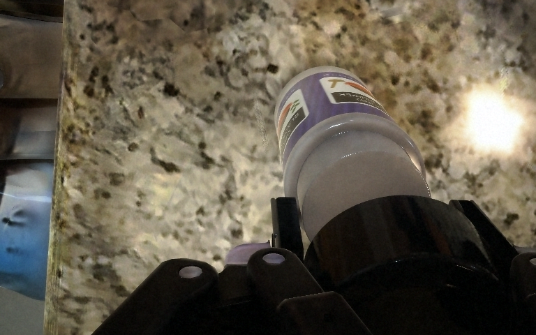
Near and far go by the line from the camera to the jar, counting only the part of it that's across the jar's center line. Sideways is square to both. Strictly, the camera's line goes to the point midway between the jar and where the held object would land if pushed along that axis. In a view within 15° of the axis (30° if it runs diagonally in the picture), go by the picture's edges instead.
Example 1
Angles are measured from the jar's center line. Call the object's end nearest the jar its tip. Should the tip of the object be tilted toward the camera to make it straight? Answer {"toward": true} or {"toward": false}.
{"toward": false}

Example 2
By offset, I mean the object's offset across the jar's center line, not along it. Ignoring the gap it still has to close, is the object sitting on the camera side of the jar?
No

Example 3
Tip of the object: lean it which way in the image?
Left

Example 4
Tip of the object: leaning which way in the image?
Right

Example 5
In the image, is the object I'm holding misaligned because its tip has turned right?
Yes
